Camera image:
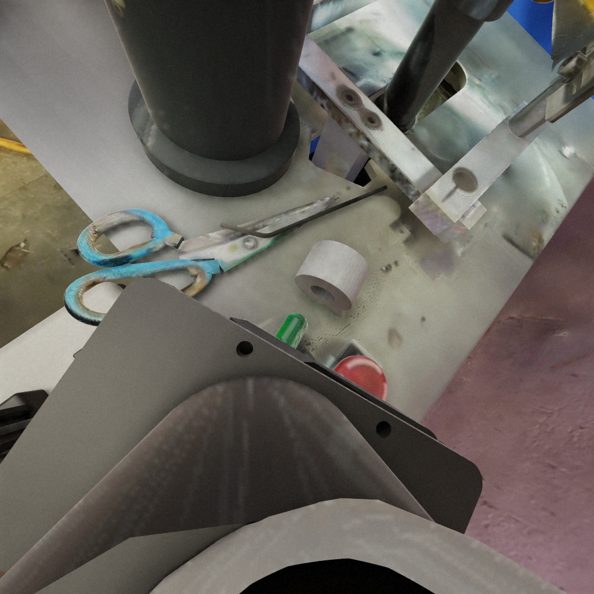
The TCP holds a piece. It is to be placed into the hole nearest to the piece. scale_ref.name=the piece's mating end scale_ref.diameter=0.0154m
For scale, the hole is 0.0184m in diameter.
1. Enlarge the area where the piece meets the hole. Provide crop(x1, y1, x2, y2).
crop(270, 270, 370, 370)
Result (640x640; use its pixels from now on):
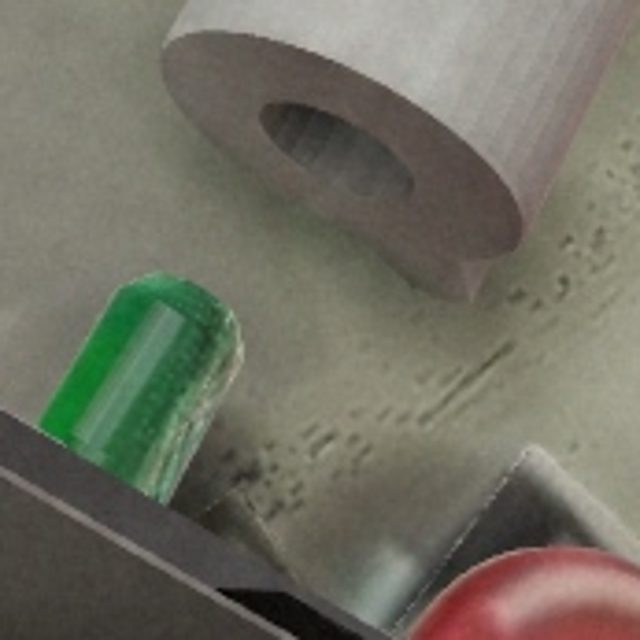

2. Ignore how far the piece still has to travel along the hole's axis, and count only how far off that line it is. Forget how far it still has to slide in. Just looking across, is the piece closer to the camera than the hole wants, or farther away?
farther away

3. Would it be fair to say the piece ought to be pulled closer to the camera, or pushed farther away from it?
pulled

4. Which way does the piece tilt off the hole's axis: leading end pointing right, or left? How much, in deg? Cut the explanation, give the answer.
0°
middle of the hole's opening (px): [335, 152]
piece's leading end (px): [197, 292]
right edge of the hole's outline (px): [412, 194]
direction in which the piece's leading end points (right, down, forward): [0.48, -0.83, 0.30]
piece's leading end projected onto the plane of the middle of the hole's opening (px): [286, 132]
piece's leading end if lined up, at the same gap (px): [247, 314]
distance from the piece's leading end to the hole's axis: 6.0 mm
